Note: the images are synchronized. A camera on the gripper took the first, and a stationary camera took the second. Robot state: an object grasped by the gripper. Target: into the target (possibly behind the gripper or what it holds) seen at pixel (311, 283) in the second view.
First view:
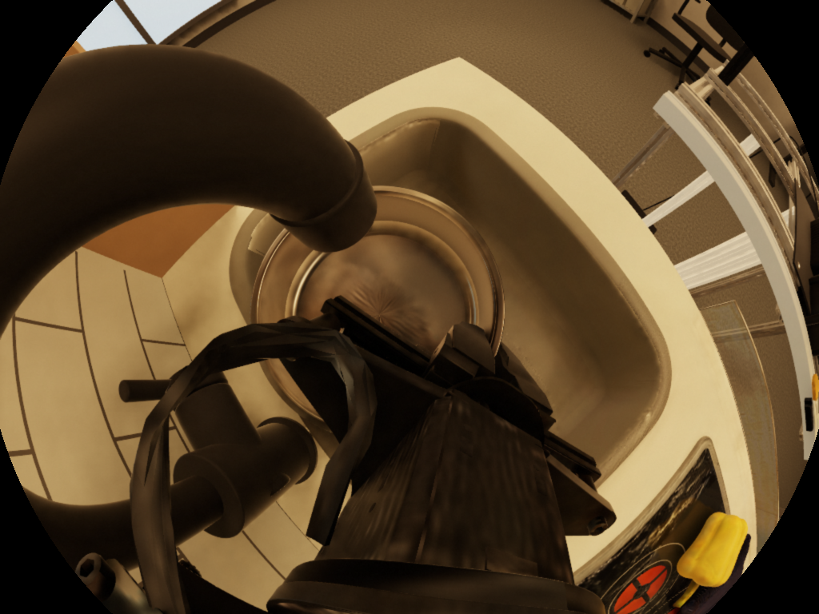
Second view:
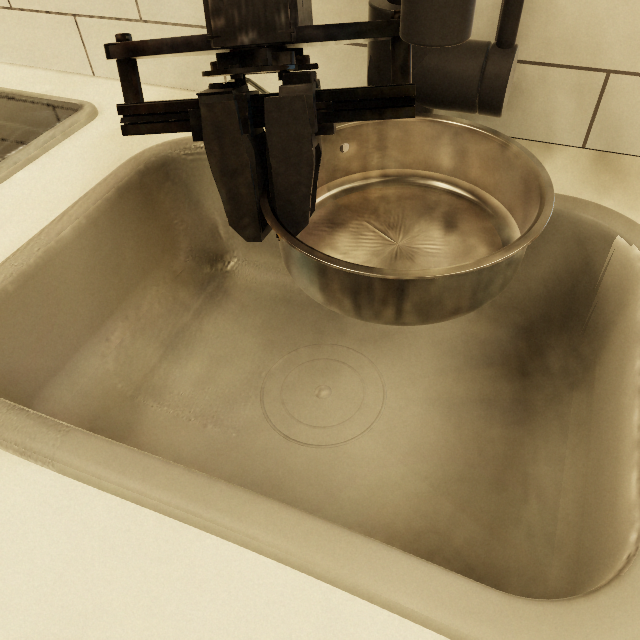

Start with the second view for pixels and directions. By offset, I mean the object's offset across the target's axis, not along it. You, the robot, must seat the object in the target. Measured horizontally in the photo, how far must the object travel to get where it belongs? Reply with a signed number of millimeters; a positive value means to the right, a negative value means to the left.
-32.2 mm
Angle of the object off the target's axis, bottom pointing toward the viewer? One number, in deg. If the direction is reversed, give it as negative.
-0.4
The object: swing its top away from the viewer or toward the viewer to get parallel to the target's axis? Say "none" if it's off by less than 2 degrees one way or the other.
none
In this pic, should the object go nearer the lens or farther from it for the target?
Nearer
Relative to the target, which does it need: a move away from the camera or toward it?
toward
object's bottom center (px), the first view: (379, 314)
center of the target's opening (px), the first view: (462, 317)
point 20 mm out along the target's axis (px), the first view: (468, 310)
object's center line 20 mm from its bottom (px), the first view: (372, 307)
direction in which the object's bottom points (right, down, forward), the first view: [0.03, 0.17, 0.98]
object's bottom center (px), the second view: (397, 245)
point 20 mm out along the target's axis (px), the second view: (307, 239)
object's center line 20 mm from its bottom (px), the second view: (400, 201)
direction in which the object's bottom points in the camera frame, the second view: [0.06, 0.68, 0.73]
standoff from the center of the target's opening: 1.3 mm
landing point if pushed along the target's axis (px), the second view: (397, 248)
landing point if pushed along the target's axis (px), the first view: (379, 315)
